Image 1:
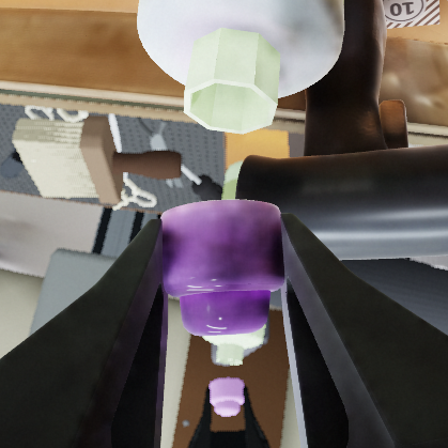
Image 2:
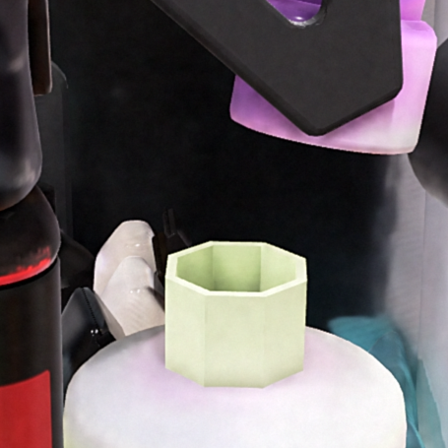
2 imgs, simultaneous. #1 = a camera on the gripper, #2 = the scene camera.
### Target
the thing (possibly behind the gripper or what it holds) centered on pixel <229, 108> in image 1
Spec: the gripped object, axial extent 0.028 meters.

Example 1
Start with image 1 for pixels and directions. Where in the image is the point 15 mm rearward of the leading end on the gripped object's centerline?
(223, 278)
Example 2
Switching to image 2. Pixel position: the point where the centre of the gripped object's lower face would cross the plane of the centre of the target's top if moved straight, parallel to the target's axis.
(316, 265)
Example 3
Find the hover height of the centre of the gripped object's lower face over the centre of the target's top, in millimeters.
20.5
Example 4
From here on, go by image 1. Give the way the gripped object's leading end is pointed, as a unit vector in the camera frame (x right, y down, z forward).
[-0.05, -0.92, 0.38]
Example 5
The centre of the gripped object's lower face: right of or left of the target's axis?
Right
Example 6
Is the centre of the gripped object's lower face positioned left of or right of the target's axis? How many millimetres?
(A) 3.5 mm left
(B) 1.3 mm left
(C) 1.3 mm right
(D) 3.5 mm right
C
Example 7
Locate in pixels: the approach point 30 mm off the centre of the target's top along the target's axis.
(211, 232)
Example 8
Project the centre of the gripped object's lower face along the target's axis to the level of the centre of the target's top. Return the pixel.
(230, 136)
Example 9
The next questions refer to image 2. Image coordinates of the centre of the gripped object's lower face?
(321, 135)
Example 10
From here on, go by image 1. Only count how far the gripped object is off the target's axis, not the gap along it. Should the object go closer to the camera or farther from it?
Closer
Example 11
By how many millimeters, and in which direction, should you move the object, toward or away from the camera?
12.1 mm toward the camera
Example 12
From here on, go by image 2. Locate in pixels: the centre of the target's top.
(236, 267)
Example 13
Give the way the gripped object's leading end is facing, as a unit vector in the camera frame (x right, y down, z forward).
[-0.17, 0.96, 0.21]
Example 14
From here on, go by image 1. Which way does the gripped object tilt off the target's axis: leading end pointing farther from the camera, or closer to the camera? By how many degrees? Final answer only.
10° closer
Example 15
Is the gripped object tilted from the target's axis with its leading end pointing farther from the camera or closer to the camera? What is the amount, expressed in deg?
10° closer
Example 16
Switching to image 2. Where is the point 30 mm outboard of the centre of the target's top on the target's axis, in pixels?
(239, 74)
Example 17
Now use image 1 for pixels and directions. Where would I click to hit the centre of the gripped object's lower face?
(220, 212)
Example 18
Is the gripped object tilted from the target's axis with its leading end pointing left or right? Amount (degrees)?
11° left
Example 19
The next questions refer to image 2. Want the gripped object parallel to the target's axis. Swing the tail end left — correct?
Yes
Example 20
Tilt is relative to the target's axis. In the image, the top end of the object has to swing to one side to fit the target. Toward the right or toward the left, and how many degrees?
Toward the left, 9°
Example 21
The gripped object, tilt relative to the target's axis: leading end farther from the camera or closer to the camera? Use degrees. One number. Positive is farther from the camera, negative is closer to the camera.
-12
